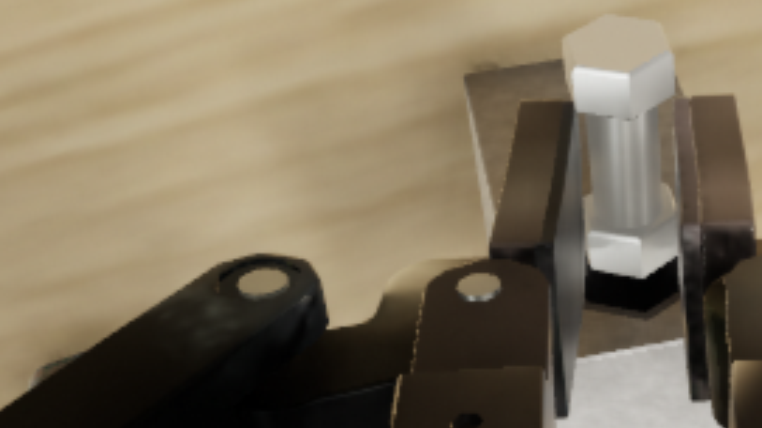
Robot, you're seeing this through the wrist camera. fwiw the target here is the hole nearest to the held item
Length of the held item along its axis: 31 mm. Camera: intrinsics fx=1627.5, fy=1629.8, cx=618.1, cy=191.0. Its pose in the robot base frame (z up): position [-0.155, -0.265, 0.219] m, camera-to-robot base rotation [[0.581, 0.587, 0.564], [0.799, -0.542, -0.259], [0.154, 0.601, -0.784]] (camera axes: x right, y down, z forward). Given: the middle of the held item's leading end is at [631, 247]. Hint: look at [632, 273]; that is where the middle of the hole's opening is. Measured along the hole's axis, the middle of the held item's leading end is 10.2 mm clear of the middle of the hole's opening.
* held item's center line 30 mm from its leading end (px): [617, 51]
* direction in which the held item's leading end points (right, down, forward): [0.06, 0.77, 0.63]
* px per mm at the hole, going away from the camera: 4.9
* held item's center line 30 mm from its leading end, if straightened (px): [616, 48]
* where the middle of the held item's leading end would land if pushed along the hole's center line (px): [636, 306]

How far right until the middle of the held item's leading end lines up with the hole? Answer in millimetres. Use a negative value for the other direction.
-0.1

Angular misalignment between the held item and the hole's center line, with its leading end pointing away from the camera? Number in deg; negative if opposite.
+1

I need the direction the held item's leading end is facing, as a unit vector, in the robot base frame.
[0.85, -0.53, -0.02]

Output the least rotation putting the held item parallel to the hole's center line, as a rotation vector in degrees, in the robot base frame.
[-1, -1, 0]

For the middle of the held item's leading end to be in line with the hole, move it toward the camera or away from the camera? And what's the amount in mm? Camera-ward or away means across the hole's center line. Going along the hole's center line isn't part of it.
away, 6.7 mm

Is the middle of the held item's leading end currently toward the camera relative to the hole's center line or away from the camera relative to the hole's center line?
toward

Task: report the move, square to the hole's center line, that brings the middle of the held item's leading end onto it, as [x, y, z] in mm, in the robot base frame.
[0.3, 0.5, -6.7]
